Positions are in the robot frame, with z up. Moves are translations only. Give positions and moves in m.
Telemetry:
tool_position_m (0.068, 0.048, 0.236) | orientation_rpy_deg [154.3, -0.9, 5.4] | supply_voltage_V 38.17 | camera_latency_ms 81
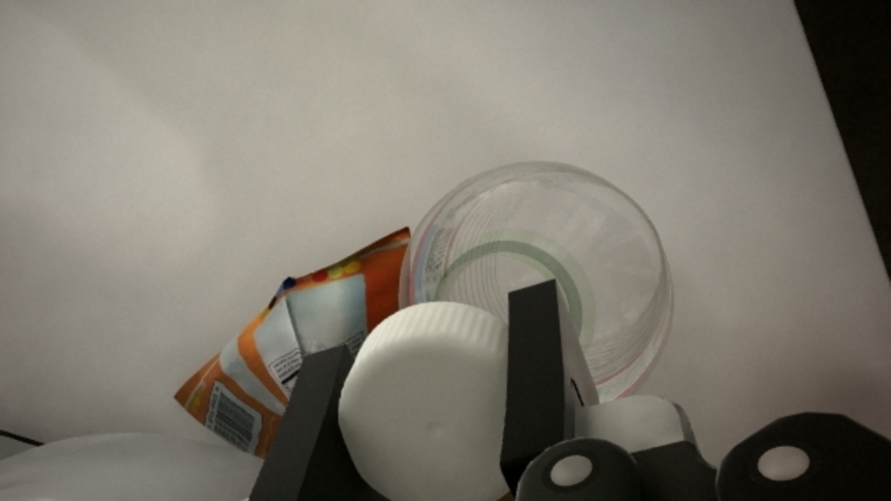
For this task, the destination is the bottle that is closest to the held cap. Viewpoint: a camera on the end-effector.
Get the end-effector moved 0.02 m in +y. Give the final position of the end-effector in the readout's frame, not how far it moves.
(0.068, 0.068, 0.236)
